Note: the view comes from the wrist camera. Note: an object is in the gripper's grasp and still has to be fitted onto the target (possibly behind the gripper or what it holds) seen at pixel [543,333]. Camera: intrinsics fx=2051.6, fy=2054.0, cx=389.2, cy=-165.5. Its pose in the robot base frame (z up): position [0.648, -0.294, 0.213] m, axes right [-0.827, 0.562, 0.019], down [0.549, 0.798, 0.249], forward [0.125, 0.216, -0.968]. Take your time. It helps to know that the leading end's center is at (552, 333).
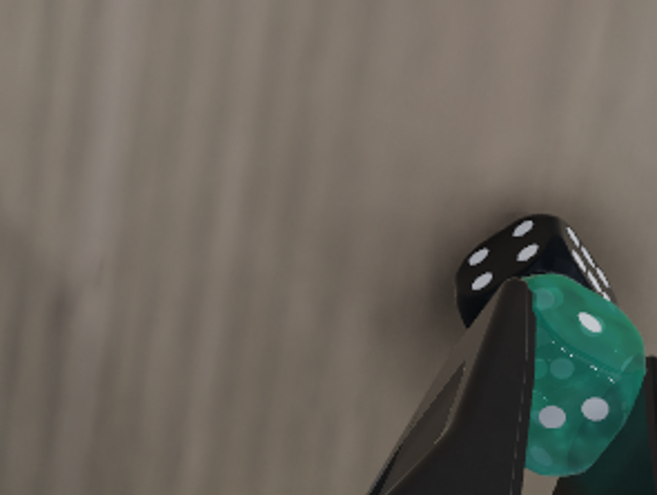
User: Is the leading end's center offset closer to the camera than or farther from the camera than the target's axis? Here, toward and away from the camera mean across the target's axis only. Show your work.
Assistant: Leading end at (552, 333), target at (543, 333)
Gap along the axis ≈ 9.4 mm
Pushed straight on, it lands at (543, 290)
Its miss has a component of 42.3 px closer to the camera
Scale that way ≈ 8.55 px/mm
Offset = 42.3 / 8.55 = 4.9 mm
=> closer
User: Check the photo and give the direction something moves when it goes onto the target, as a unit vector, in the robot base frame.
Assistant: [0.00, 0.00, -1.00]
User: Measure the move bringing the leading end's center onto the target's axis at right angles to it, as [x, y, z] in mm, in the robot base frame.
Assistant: [2.7, 4.2, 0.0]
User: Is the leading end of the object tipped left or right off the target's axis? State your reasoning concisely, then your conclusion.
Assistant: Leading end at (552, 333)
10 mm back along its center line: (552, 392)
If it were straight, that would be at (562, 383)
The difference has a component of 11.2 px left
At about 10.31 px/mm, that's 11.2 / 10.31 = 1.1 mm
Its tail end leans asin(1.1 / 10) = 6° that way, so its leading end points right
=> right
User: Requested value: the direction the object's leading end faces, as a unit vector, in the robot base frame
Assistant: [-0.13, -0.03, -0.99]
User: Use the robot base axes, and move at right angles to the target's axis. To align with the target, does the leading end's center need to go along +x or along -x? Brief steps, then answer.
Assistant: Move right ≈ -0.9 mm, along [-0.92, 0.39, 0.00]
Move farther from the camera ≈ 4.9 mm, along [0.39, 0.92, 0.00]
x: -0.9 × -0.92 + 4.9 × 0.39 = 2.7 mm
=> +x
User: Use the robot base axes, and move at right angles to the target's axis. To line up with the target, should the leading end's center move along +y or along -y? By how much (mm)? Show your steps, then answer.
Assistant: Move right ≈ -0.9 mm, along [-0.92, 0.39, 0.00]
Move farther from the camera ≈ 4.9 mm, along [0.39, 0.92, 0.00]
y: -0.9 × 0.39 + 4.9 × 0.92 = 4.2 mm
=> +y, 4.2 mm
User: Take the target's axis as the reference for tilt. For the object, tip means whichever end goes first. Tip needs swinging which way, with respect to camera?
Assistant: Away from the camera.
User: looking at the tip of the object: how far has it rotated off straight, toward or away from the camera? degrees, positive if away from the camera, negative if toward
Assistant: -4°
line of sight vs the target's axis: 29°
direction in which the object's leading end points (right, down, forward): [0.07, -0.34, 0.94]
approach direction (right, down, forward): [-0.02, -0.25, 0.97]
